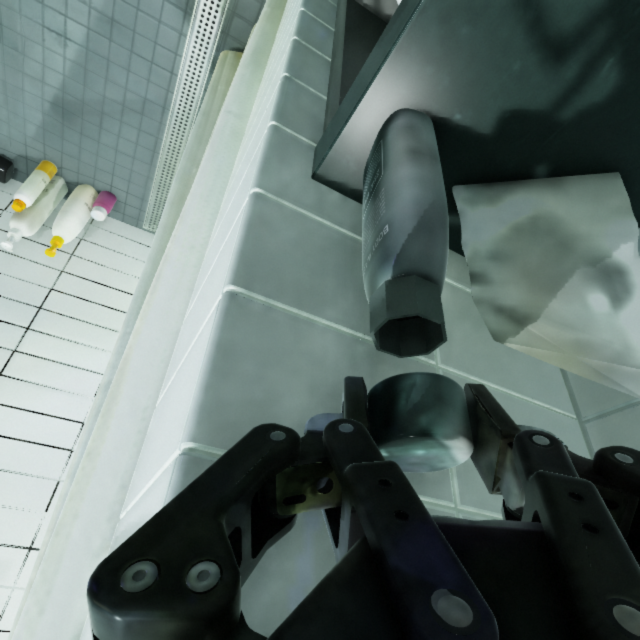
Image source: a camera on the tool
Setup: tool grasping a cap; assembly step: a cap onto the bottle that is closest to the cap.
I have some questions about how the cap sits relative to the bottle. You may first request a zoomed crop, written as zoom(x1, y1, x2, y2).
zoom(330, 300, 550, 520)
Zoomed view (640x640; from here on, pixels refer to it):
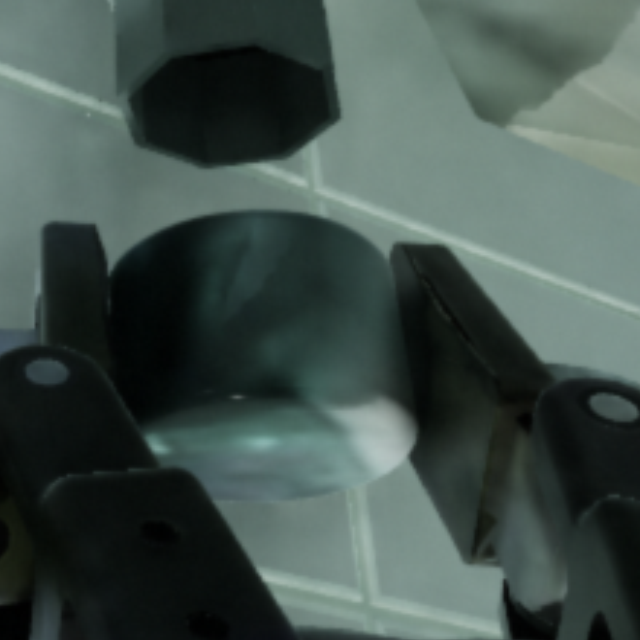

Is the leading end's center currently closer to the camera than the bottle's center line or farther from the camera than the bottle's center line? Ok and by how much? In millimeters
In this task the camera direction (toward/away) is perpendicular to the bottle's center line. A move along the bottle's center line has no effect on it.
farther, 2.5 mm

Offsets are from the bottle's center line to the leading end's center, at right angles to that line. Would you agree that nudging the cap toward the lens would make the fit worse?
No

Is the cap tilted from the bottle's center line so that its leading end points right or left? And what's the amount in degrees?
0°

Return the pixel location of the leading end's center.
(245, 275)

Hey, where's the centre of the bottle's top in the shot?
(230, 108)

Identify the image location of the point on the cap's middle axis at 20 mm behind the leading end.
(259, 427)

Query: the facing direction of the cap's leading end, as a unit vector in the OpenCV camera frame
[0.05, -0.79, 0.61]

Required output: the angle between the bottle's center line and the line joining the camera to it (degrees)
55°

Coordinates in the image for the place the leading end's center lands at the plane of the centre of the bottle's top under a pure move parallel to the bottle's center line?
(231, 118)

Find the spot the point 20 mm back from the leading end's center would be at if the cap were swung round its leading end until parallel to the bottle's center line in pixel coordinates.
(258, 427)
